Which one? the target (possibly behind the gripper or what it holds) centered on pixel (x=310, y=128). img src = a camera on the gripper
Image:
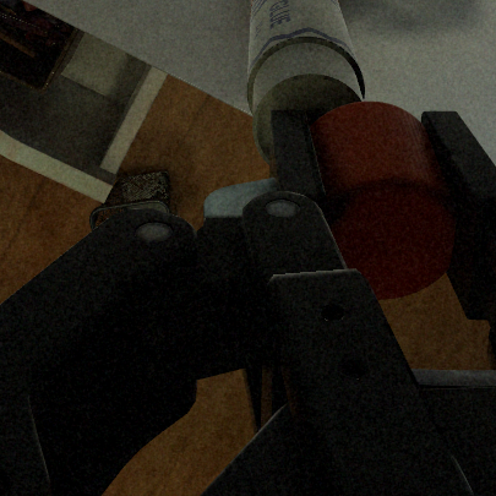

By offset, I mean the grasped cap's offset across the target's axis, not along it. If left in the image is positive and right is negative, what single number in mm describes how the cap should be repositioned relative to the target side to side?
+9.2 mm

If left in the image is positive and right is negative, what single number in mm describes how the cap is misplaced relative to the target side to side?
-9.2 mm

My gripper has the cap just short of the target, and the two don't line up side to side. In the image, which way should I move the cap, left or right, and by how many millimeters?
Left, 9.2 mm

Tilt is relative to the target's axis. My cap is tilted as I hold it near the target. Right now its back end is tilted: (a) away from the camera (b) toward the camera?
a

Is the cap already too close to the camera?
No
